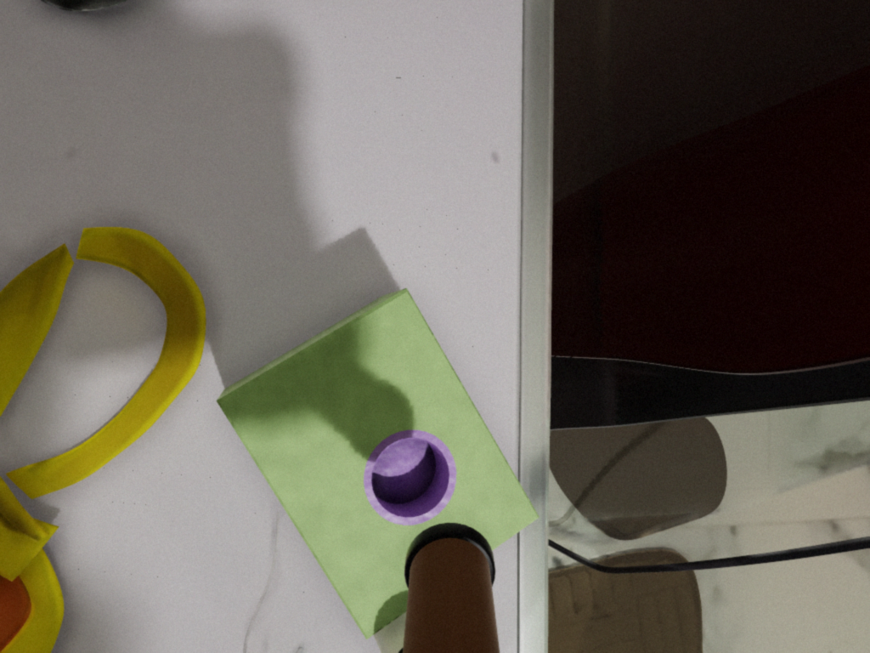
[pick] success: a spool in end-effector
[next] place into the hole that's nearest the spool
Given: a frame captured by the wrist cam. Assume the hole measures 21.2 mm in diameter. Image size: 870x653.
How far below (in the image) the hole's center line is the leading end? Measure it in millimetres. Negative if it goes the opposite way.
9
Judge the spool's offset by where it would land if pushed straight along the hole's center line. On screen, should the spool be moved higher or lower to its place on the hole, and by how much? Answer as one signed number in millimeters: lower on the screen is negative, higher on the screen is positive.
+9 mm
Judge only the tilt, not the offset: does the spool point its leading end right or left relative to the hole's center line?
Right
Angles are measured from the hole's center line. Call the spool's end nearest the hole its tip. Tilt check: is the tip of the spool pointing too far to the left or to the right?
right
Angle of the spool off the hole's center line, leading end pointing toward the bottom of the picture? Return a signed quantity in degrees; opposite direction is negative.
-14
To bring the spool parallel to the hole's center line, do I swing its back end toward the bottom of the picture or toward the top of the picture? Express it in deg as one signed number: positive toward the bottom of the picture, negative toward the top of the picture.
-14
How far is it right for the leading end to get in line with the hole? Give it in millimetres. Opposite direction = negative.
1
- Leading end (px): (449, 561)
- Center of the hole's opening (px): (410, 477)
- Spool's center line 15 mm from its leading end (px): (451, 606)
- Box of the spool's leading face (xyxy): [405, 521, 493, 600]
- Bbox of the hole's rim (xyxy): [371, 437, 448, 517]
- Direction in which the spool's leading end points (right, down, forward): [0.00, -0.23, 0.97]
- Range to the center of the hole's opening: 19.0 cm
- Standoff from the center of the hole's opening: 42 mm
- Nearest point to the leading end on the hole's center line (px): (452, 517)
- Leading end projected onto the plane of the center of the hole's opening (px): (408, 511)
